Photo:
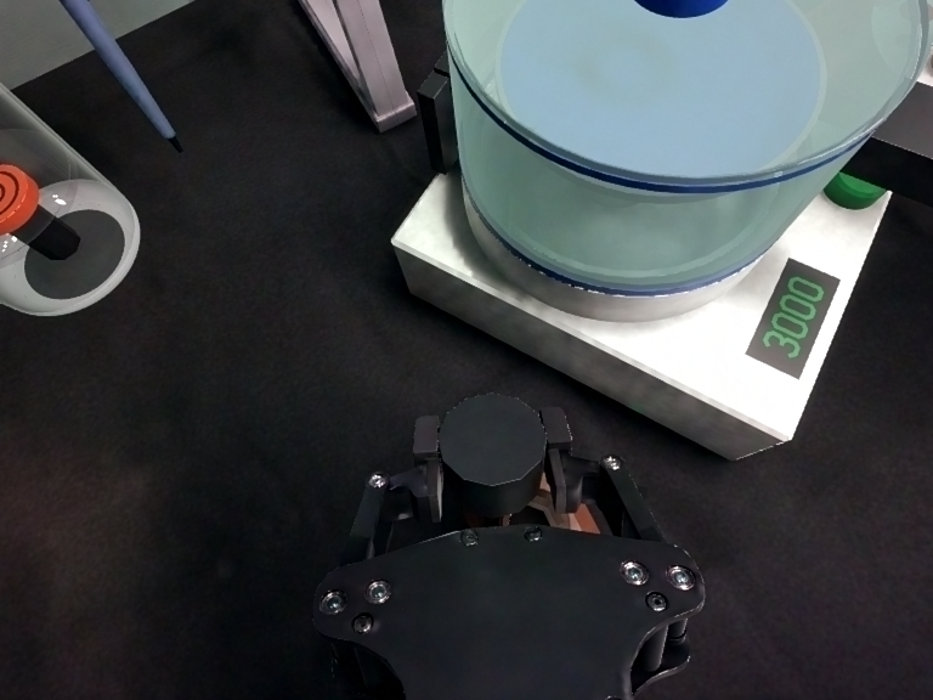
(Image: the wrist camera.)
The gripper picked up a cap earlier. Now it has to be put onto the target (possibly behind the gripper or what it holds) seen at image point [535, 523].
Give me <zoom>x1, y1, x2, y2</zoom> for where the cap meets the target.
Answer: <zoom>380, 390, 670, 680</zoom>
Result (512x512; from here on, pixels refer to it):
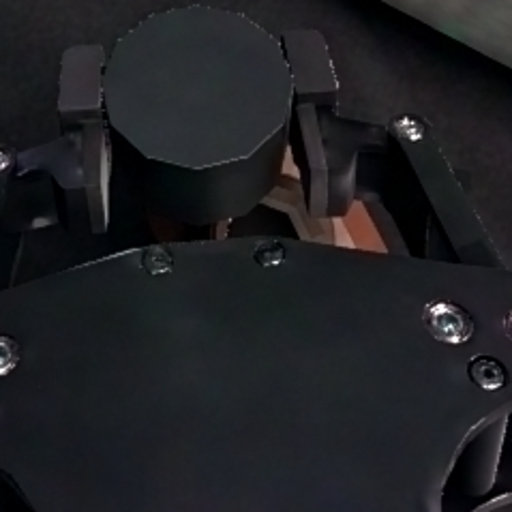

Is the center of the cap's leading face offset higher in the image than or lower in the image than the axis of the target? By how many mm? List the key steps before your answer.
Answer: Leading end at [198, 142], target at [274, 235]
Gap along the axis ≈ 12.1 mm
Pushed straight on, it lands at [199, 150]
Its miss has a component of 85.8 px toward the top of the picture
Scale that way ≈ 5.01 px/mm
Offset = 85.8 / 5.01 = 17.1 mm
Answer: higher, 17.1 mm

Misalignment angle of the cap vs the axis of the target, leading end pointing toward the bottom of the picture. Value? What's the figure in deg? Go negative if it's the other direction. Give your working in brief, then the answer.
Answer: Leading end at [198, 142]
20 mm back along its center line: [196, 87]
If it were straight, that would be at [196, 128]
The difference has a component of 42.6 px toward the top of the picture
At about 5.57 px/mm, that's 42.6 / 5.57 = 7.6 mm
Its tail end leans asin(7.6 / 20) = 22° that way, so its leading end points toward the bottom of the picture
Answer: 22

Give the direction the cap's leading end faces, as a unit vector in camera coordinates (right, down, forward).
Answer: [0.05, 0.67, 0.74]

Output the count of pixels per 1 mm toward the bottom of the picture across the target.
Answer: 5.2
